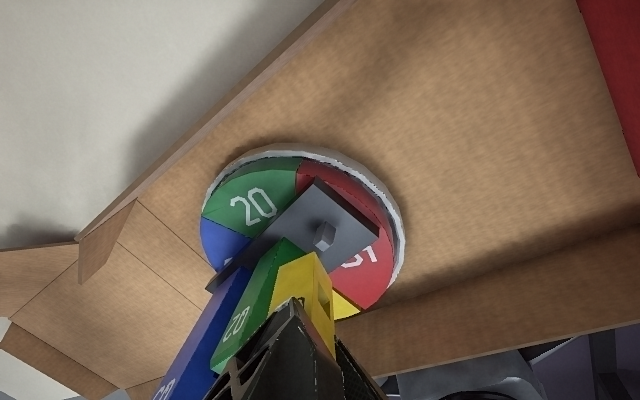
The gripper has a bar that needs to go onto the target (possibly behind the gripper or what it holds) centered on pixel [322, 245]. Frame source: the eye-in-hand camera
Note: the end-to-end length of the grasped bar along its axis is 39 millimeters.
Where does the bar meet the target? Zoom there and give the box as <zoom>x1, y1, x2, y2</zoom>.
<zoom>230, 200, 380, 350</zoom>
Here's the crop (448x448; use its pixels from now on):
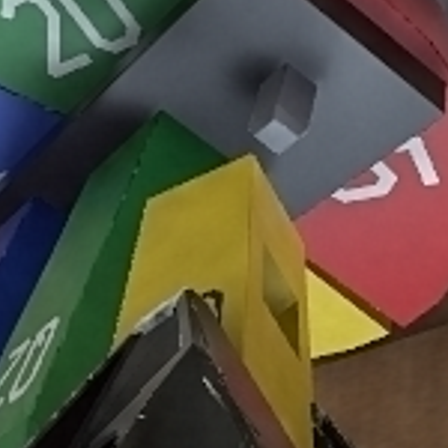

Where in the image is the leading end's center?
[226, 222]

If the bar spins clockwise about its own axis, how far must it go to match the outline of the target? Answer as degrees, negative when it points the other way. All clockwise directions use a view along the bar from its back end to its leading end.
-22.1

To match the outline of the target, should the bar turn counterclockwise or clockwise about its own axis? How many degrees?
22.1 deg counterclockwise

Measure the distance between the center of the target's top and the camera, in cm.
13.3 cm

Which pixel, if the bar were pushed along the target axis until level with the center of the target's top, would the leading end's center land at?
[263, 97]

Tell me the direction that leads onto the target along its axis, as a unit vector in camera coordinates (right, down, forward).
[0.18, -0.53, 0.83]

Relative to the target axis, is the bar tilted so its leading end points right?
No

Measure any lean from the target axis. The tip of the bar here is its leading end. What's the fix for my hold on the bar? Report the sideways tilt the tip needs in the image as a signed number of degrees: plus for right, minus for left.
6.8°

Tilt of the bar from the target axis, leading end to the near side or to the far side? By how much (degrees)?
15.5 deg to the far side

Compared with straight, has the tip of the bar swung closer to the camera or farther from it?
farther

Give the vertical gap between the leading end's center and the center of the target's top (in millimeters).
23.8

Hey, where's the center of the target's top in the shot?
[276, 137]

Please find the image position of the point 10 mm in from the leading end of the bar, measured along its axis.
[222, 274]

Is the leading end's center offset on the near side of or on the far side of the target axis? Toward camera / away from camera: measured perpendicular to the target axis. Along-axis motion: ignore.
Near side

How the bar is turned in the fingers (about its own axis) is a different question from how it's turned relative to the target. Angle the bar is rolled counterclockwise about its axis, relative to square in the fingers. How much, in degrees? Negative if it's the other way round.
-13.3
